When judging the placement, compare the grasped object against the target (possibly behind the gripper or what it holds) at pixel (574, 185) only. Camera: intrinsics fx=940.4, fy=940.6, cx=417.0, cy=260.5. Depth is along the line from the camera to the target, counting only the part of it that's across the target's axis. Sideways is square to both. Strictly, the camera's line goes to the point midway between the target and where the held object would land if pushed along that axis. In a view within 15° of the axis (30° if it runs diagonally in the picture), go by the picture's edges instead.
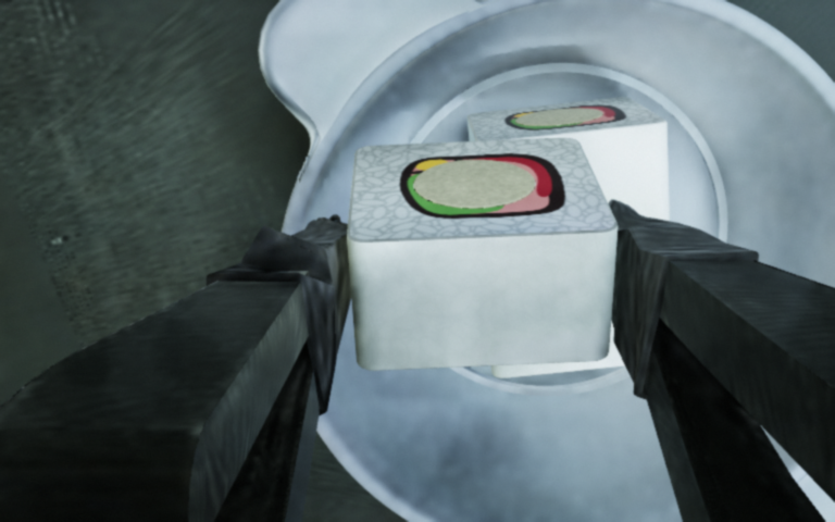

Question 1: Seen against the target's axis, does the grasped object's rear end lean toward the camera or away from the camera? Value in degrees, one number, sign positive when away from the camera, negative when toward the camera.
9
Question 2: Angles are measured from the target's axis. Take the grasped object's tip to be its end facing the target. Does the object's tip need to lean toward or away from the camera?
It needs to lean away from the camera.
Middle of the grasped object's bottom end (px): [463, 210]
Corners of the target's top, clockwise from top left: [479, 142], [663, 120], [667, 227], [489, 248]
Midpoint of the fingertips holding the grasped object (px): [472, 235]
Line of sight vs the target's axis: 17°
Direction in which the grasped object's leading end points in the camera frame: [-0.02, -0.46, 0.89]
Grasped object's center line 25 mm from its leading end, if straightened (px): [471, 248]
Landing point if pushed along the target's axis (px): [462, 205]
